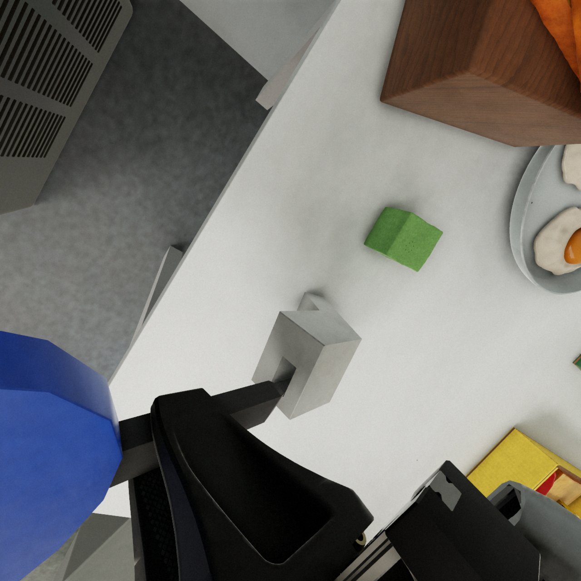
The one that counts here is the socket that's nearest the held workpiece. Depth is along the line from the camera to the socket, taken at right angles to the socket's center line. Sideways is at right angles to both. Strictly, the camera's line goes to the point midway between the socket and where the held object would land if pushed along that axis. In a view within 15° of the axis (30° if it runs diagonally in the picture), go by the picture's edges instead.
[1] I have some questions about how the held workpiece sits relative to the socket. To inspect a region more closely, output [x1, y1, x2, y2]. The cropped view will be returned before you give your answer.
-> [210, 330, 340, 460]
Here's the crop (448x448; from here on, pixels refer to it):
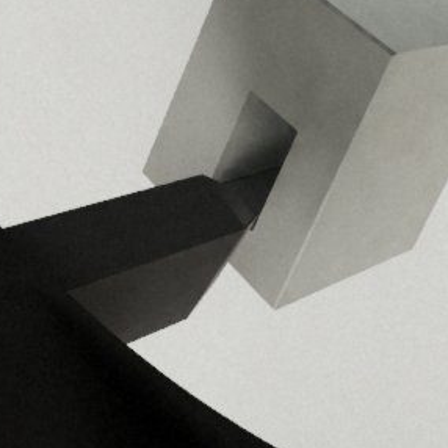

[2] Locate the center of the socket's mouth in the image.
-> (251, 160)

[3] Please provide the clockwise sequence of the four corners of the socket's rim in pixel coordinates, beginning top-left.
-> (250, 89), (298, 131), (252, 232), (207, 187)

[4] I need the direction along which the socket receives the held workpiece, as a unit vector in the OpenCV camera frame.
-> [0.64, 0.04, 0.77]

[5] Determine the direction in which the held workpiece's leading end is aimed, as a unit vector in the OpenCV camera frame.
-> [0.63, 0.04, 0.78]

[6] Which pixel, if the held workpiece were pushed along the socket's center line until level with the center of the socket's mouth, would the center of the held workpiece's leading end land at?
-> (285, 215)

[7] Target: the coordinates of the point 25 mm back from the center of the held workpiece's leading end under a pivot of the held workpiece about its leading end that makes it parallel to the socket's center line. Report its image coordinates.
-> (107, 275)

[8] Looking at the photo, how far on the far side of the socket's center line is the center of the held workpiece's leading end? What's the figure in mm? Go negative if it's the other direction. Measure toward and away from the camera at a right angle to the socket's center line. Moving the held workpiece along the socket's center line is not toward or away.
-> -4

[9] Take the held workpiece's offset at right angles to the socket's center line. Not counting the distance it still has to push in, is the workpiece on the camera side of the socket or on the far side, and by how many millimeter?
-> On the camera side, 4 mm.

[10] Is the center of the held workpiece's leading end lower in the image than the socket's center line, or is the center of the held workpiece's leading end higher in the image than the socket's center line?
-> Lower

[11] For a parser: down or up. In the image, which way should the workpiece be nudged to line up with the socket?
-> up

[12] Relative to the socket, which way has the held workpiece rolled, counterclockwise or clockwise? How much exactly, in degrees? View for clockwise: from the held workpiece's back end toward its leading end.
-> Clockwise, 8°

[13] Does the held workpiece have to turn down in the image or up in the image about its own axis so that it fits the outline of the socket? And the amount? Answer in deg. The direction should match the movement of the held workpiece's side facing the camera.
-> Up, 8°
